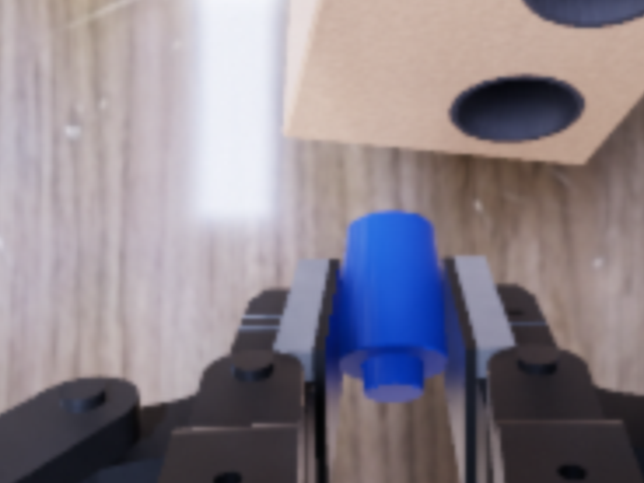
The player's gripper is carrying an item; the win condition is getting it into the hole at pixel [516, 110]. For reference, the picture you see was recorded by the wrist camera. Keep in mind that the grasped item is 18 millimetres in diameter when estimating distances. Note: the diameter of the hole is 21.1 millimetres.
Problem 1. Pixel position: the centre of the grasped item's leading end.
(390, 230)
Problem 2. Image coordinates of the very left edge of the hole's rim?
(456, 113)
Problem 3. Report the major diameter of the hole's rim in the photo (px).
120
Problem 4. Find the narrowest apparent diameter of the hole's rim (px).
59
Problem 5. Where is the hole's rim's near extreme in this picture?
(518, 79)
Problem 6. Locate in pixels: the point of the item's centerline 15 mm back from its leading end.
(392, 313)
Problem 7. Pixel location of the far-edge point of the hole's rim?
(514, 139)
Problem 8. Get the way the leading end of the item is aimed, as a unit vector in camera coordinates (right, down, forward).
[-0.03, -0.82, 0.58]
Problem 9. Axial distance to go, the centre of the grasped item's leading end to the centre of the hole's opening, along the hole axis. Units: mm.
18.7 mm
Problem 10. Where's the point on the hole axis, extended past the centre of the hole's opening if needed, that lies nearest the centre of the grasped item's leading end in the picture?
(525, 208)
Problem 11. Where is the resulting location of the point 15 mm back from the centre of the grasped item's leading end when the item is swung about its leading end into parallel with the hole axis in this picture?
(391, 315)
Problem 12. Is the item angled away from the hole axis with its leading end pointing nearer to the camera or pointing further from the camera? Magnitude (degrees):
4° further
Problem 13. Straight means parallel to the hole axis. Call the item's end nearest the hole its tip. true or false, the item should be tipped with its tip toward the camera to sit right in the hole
true
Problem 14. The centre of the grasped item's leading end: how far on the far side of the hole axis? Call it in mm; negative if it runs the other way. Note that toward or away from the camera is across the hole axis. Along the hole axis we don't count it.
7.1
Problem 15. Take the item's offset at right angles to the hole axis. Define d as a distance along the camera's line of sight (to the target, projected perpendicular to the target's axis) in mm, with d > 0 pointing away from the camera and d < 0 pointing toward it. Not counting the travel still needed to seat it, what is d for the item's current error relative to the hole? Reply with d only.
7.1
